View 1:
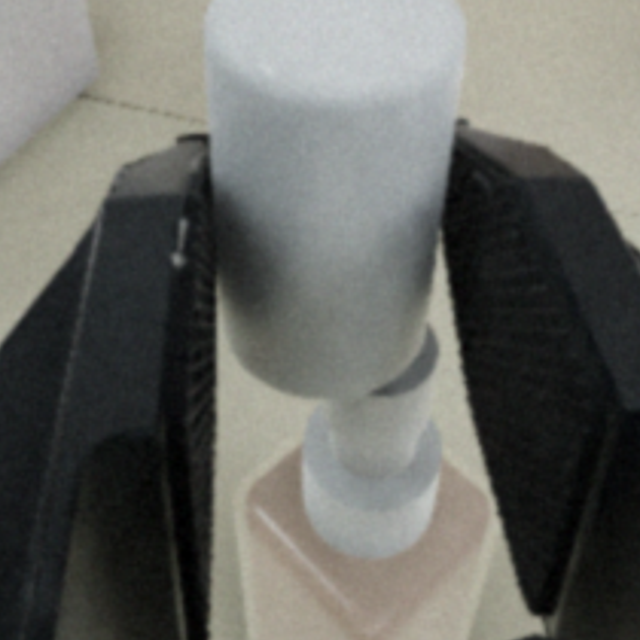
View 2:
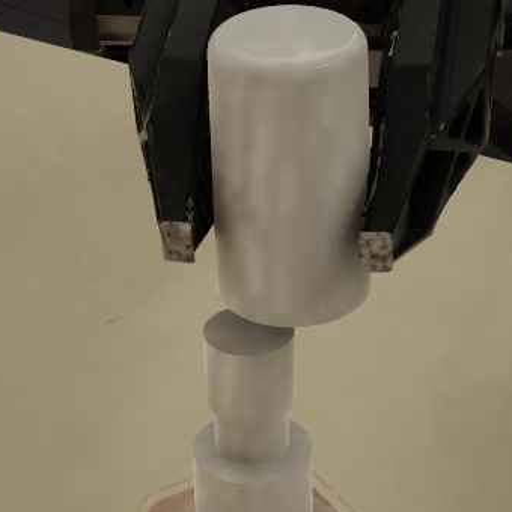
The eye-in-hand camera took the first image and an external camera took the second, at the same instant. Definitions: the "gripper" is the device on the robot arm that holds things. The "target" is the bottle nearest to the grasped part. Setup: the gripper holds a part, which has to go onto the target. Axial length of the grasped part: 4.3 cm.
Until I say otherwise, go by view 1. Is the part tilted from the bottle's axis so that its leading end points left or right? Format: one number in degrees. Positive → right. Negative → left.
-1
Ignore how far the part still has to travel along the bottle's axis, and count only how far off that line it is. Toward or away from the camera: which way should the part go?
Away from the camera
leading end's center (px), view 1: (323, 312)
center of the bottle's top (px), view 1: (381, 341)
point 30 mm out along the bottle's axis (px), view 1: (395, 163)
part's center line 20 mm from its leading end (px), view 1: (328, 190)
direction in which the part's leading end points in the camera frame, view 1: [-0.02, 0.75, 0.66]
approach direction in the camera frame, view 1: [0.00, 0.75, 0.66]
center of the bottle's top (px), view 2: (248, 325)
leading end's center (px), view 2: (294, 285)
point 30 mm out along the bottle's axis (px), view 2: (243, 157)
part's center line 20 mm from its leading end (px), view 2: (291, 172)
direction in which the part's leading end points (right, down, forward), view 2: [0.02, 0.83, 0.56]
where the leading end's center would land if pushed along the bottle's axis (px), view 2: (295, 326)
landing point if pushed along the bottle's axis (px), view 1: (323, 350)
